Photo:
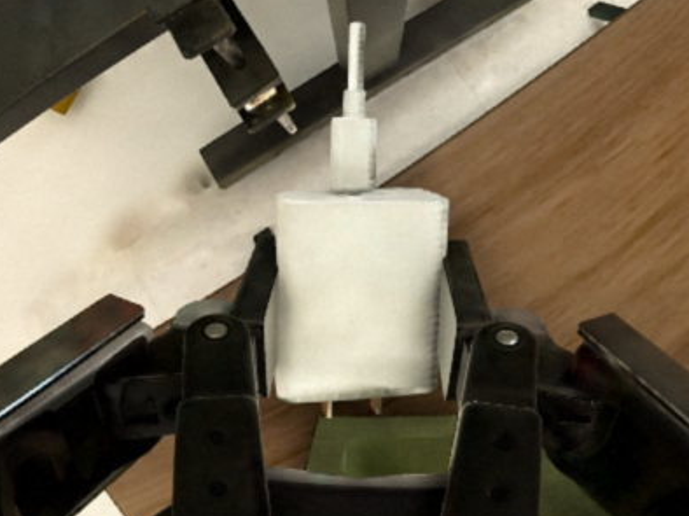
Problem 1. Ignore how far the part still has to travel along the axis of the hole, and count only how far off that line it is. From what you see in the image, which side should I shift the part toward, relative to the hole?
The right
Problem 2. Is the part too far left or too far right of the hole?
left
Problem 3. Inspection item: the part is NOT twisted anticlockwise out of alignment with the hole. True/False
False
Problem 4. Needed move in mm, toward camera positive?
-5.0 mm
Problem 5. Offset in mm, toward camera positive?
5.0 mm
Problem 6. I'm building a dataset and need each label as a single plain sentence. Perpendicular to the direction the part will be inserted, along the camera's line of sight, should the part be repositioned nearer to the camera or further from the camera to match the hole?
It should be repositioned further from the camera.
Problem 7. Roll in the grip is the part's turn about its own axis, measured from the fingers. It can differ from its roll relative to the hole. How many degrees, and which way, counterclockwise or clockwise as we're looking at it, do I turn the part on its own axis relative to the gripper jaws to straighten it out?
14.4 degrees clockwise
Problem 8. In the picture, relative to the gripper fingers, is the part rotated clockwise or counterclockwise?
It's rotated counterclockwise.
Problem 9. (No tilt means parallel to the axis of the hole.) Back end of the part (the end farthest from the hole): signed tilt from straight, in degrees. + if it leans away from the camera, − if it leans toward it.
-7.7°
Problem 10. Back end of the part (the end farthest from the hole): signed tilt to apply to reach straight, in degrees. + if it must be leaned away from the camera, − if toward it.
7.7°
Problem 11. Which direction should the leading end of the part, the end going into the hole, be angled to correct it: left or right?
right
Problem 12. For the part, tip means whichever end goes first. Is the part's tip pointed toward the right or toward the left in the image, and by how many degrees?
Toward the left, 1.6°
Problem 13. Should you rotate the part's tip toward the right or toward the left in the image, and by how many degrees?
Toward the right, 1.6°
